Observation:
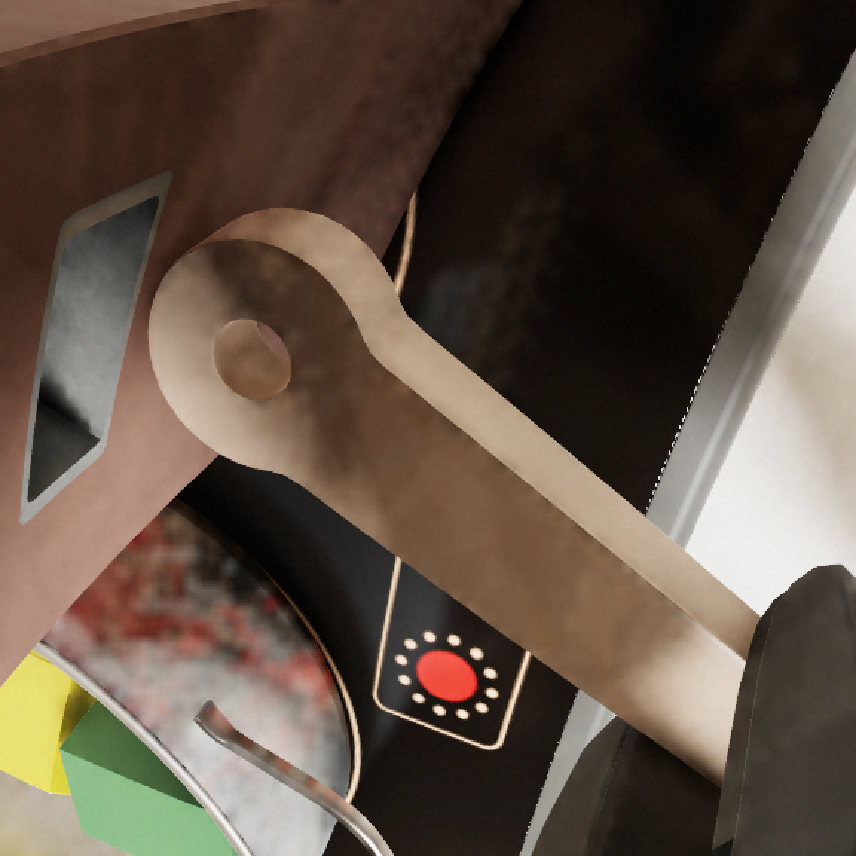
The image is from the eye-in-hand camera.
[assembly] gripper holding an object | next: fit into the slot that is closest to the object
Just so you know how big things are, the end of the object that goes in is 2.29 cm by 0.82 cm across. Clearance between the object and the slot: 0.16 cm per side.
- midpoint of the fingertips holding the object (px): x=780, y=702
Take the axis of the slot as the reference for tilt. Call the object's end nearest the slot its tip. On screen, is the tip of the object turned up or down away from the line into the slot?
up
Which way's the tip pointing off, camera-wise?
Toward the camera.
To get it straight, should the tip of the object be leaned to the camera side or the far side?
Lean it 10.2° to the far side.
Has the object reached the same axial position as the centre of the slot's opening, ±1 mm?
yes
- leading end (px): x=180, y=269
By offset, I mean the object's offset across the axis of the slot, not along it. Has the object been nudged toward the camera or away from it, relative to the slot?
Away from it
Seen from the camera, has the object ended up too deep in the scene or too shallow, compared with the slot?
Too deep
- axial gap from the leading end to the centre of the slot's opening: 0.5 mm
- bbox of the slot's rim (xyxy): [26, 192, 162, 507]
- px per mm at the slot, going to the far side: 5.2
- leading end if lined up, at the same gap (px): x=88, y=357
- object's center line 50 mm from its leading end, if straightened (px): x=649, y=550
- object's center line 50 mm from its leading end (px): x=595, y=592
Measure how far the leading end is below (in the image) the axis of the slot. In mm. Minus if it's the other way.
-10.1
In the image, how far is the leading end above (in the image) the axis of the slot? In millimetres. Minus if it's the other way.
10.1
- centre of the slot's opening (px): x=84, y=354
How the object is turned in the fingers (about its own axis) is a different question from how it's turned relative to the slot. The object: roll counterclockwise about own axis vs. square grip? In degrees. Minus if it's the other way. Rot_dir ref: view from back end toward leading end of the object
2.7
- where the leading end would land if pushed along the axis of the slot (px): x=176, y=266
